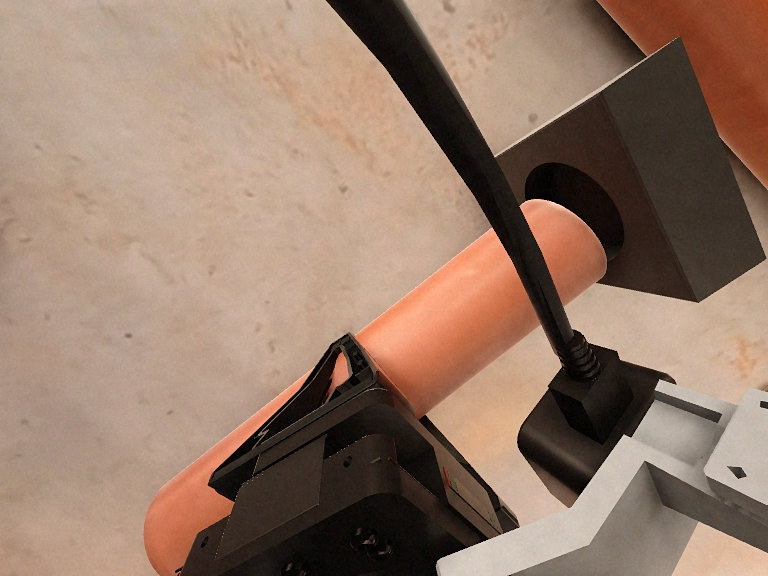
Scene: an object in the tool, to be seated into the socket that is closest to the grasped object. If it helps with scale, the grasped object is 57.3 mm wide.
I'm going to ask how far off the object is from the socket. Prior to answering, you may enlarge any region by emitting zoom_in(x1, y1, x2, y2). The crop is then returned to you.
zoom_in(270, 0, 720, 450)
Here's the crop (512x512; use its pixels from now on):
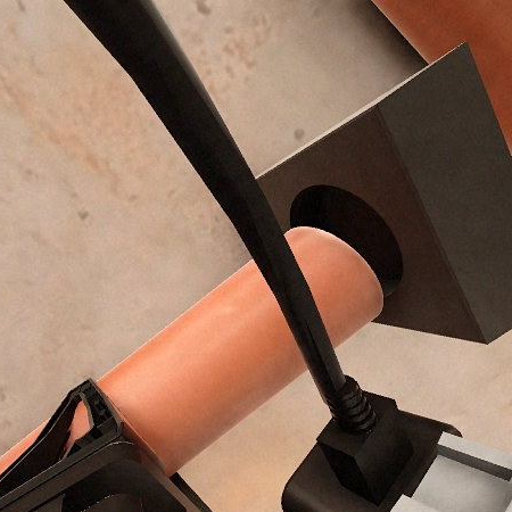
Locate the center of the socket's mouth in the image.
(337, 245)
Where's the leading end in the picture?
(326, 274)
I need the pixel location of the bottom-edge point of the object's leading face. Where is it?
(369, 319)
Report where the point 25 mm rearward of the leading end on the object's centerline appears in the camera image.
(286, 306)
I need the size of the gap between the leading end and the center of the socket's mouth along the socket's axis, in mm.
7 mm
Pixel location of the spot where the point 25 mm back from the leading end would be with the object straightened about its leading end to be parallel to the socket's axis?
(283, 303)
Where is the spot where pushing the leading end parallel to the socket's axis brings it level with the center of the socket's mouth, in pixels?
(339, 266)
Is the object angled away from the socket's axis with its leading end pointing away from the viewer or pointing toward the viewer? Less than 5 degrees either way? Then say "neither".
neither
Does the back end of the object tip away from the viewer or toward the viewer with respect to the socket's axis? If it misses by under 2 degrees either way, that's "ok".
ok
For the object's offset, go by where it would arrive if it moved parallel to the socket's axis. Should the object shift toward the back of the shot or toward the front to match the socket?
Toward the front
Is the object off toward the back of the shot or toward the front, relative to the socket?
Toward the back
